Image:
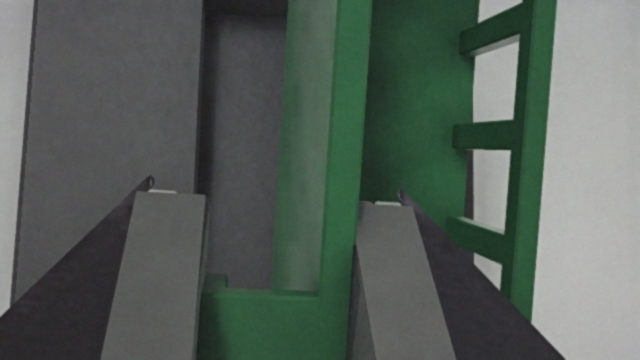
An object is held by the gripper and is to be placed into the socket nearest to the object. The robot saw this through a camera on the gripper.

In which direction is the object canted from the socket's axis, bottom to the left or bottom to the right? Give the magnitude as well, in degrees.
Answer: 1 deg left
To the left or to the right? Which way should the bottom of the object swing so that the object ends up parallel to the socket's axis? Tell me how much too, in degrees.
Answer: 1 deg right
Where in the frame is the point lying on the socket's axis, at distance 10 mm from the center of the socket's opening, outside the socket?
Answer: [291, 158]
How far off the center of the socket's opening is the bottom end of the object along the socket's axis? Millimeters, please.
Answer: Unclear when looking along the axis: roughly 17 to 31 mm. A look from the side would settle it.
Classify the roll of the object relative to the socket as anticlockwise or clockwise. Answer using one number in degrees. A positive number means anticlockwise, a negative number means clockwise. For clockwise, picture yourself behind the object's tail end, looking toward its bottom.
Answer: -1
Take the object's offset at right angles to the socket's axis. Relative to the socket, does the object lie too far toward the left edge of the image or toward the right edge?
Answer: It lies too far toward the right edge.
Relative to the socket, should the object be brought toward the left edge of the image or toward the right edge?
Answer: It should be brought toward the left edge.
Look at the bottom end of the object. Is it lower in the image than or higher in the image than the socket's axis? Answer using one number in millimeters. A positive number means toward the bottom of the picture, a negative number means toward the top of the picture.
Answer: -2.1
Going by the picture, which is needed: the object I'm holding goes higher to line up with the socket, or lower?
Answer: lower
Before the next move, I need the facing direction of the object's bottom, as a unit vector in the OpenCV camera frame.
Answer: [-0.14, -0.06, 0.99]
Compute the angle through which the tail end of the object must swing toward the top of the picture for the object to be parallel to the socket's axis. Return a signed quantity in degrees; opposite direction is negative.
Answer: 10
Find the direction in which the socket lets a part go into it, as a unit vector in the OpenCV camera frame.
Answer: [-0.12, 0.12, 0.99]
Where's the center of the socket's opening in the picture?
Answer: [287, 166]
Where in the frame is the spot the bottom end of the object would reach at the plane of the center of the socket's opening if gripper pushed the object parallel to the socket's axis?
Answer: [348, 156]
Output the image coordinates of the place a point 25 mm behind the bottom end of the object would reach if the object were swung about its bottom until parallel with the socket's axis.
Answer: [412, 93]
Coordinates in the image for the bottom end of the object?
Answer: [373, 131]
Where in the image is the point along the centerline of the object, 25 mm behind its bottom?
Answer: [415, 128]
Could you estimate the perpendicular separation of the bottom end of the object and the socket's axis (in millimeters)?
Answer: 12.3
